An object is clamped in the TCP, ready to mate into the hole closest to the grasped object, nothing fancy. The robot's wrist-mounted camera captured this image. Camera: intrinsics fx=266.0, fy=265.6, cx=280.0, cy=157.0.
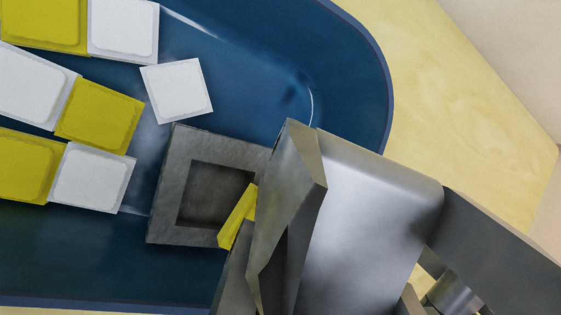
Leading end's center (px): (259, 221)
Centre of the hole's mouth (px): (217, 197)
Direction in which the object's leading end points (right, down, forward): [-0.32, -0.22, 0.92]
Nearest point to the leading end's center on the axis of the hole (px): (226, 210)
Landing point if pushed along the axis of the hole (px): (246, 208)

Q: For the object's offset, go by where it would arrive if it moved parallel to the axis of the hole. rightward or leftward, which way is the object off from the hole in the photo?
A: rightward

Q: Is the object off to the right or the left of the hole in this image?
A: The right

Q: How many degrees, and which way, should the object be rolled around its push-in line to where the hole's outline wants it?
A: 16° counterclockwise.

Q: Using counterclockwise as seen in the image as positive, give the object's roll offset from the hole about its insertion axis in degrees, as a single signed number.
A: -16

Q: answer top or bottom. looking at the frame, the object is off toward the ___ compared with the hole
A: bottom

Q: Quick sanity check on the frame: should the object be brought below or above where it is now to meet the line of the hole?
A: Above

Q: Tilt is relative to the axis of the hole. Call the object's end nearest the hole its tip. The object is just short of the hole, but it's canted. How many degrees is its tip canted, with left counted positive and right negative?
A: -5°

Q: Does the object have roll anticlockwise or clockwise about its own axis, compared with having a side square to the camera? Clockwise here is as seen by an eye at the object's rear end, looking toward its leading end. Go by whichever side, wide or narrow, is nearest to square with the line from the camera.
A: Anticlockwise
